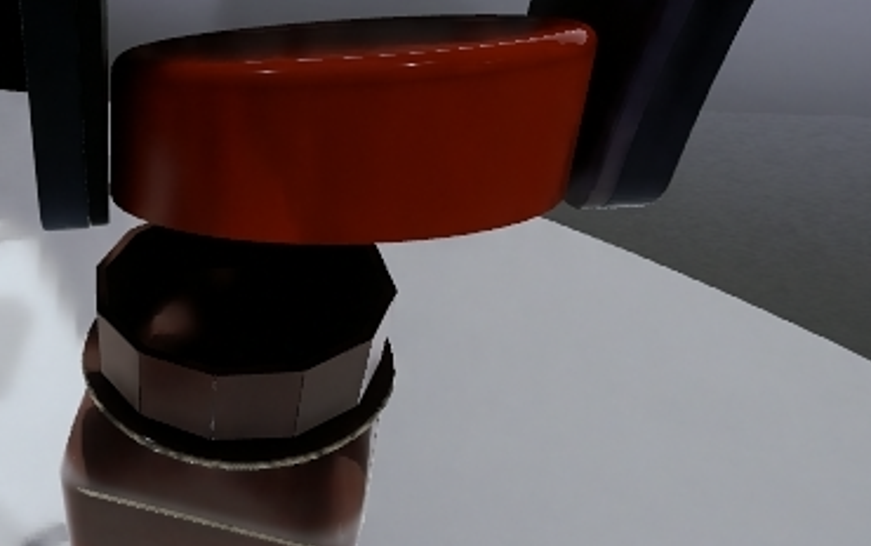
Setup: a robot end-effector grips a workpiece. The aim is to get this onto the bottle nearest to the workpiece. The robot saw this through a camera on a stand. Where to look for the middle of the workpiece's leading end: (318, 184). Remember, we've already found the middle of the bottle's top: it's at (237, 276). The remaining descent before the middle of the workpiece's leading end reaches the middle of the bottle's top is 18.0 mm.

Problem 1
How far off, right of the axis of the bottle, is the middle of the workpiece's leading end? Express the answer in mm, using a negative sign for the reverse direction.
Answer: 8

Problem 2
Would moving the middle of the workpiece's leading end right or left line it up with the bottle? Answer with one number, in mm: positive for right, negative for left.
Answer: -8

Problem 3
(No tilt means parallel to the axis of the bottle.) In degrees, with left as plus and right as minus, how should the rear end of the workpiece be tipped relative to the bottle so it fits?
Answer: -3°

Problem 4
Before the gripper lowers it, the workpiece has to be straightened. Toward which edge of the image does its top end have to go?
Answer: Right

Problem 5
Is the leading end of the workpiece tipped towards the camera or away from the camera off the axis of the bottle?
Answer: Towards

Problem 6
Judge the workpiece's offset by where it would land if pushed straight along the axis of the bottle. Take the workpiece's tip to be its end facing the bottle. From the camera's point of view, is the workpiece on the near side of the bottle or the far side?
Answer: The near side.

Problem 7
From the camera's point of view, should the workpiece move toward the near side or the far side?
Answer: Toward the far side.

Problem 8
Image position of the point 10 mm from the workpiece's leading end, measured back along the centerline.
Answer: (327, 84)

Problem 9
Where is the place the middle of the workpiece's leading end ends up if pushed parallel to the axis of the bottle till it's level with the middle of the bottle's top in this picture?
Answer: (297, 315)

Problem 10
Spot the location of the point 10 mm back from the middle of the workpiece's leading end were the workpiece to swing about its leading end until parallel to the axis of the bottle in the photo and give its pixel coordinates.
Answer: (332, 93)
